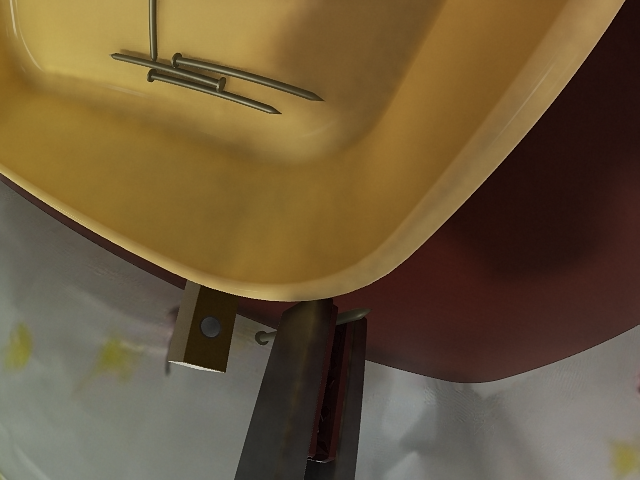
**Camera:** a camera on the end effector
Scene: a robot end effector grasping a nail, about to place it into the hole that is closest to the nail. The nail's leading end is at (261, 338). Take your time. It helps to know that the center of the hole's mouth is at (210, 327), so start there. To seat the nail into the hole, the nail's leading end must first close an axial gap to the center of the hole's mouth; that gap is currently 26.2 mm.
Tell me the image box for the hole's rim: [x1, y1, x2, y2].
[201, 317, 220, 337]
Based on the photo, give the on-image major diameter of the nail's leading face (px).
15 px
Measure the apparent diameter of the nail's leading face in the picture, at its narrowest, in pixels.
13 px
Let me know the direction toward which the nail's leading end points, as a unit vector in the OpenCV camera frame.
[-0.60, 0.38, 0.71]
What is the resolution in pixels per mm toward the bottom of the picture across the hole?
2.2
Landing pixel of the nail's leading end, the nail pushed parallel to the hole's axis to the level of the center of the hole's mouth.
(237, 342)
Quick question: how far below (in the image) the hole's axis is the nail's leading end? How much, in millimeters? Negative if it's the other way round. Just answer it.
+10.1
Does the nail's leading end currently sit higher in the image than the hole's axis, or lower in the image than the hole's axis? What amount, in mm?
Lower, 10.1 mm
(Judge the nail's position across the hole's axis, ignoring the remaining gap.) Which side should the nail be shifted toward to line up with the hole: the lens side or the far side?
the lens side
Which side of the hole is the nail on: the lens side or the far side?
the far side
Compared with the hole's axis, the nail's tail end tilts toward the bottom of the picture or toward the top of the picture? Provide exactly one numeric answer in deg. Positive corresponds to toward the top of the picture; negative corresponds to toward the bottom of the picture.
+1
